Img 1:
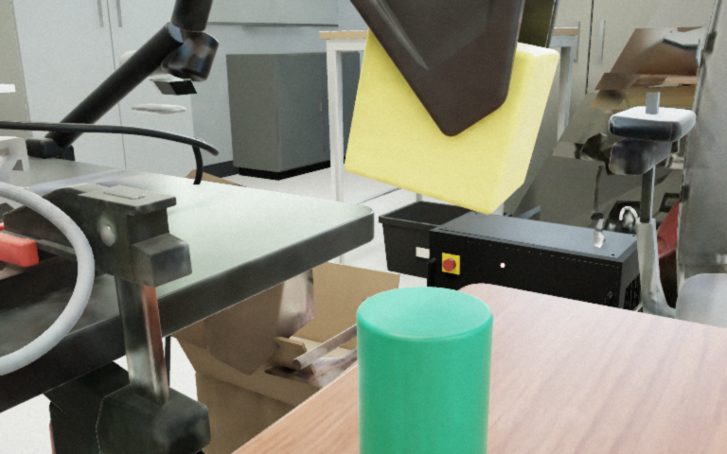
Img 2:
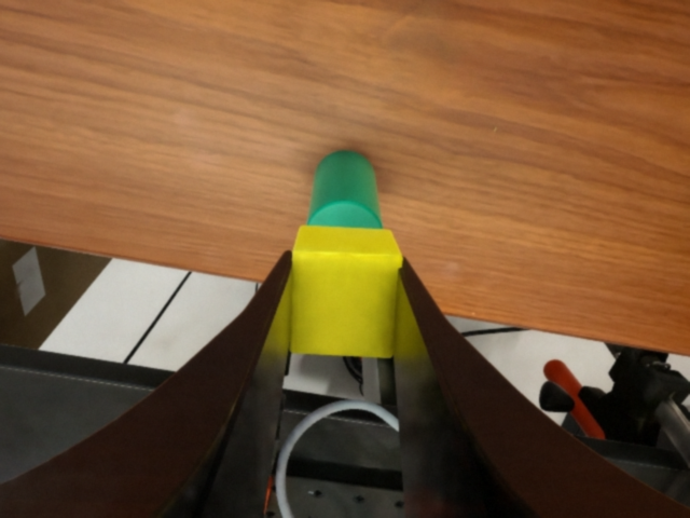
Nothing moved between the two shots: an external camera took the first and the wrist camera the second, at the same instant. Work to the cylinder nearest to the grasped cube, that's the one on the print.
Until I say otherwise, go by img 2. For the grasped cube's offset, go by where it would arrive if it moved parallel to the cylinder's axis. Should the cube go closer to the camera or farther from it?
Farther

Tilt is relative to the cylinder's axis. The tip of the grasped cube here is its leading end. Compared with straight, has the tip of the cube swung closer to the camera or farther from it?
farther

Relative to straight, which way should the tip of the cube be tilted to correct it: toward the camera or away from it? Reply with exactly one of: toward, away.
toward

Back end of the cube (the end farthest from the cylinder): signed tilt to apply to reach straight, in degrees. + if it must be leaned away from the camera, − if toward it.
12°
